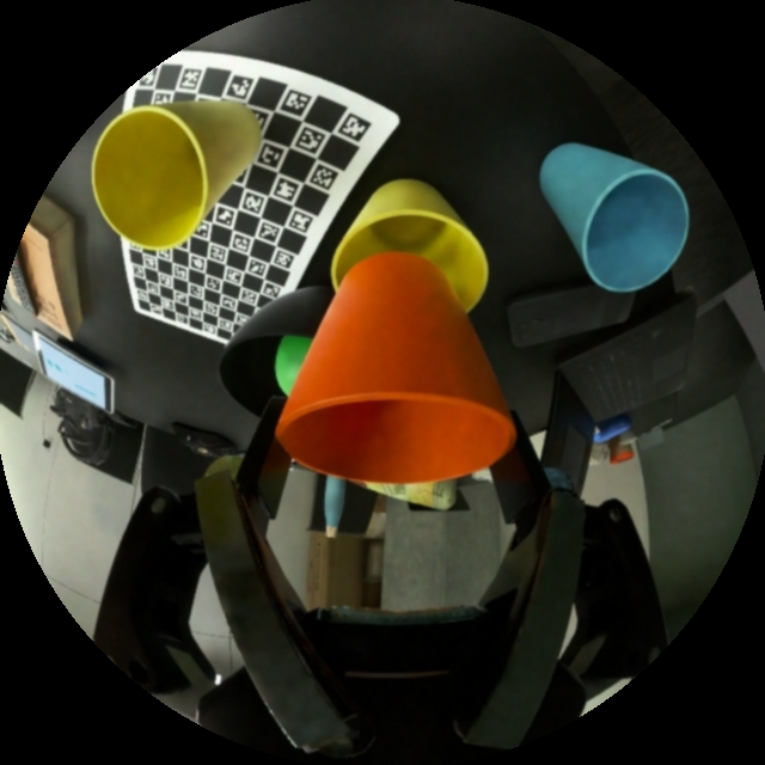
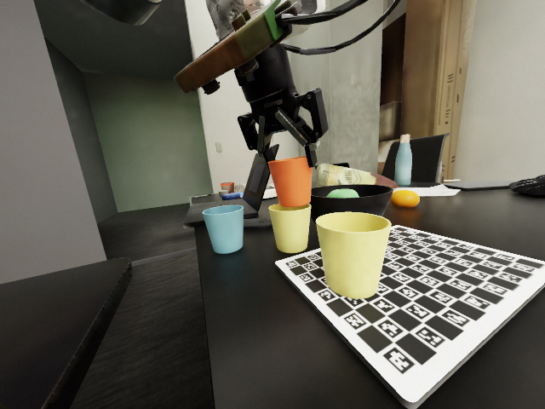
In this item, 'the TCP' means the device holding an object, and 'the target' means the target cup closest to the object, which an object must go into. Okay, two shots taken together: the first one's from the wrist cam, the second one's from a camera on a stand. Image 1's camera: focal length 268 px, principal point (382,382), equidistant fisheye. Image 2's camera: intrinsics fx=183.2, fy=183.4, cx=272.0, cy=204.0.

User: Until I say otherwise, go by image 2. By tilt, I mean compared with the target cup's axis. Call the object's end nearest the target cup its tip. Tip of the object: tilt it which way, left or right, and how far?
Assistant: 3° to the left

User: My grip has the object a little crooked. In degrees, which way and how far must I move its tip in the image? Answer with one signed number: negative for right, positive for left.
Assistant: 3°

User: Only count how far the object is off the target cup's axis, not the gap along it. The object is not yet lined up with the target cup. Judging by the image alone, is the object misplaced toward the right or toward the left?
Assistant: Toward the right

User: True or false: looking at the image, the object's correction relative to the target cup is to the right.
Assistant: False

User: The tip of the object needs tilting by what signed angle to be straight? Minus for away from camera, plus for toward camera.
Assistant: +4°

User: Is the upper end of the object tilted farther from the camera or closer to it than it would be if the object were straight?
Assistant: closer

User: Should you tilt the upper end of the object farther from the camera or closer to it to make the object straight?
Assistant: farther

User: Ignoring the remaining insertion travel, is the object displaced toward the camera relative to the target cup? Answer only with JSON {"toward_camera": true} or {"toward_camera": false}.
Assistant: {"toward_camera": false}

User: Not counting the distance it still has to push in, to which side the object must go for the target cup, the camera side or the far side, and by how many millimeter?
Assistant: To the camera side, 5.1 mm.

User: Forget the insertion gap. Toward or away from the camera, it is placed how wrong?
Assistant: Too far away from the camera
